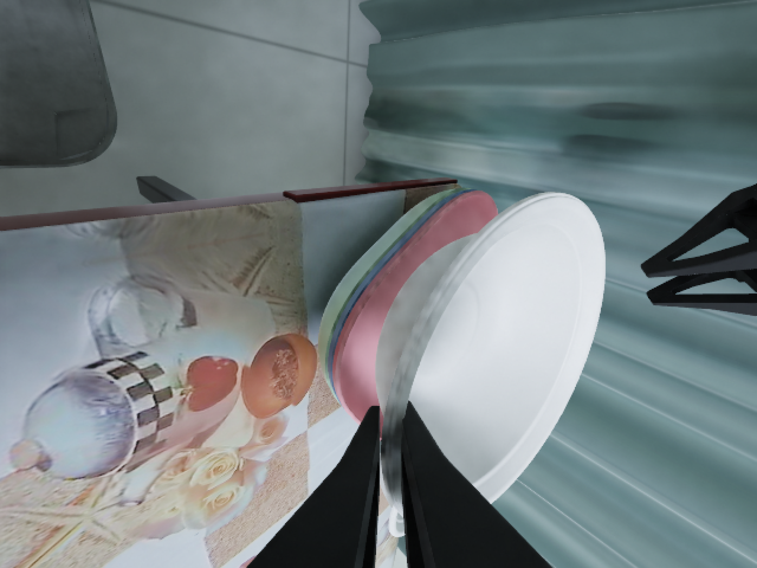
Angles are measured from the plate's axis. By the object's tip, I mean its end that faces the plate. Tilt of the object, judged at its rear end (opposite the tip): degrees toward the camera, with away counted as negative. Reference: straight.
12°
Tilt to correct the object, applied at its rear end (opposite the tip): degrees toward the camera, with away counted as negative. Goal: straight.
-12°
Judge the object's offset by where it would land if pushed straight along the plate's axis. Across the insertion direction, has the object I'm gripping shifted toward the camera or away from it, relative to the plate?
It has shifted toward the camera.
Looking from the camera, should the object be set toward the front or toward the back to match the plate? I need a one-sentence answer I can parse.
It should be set toward the back.
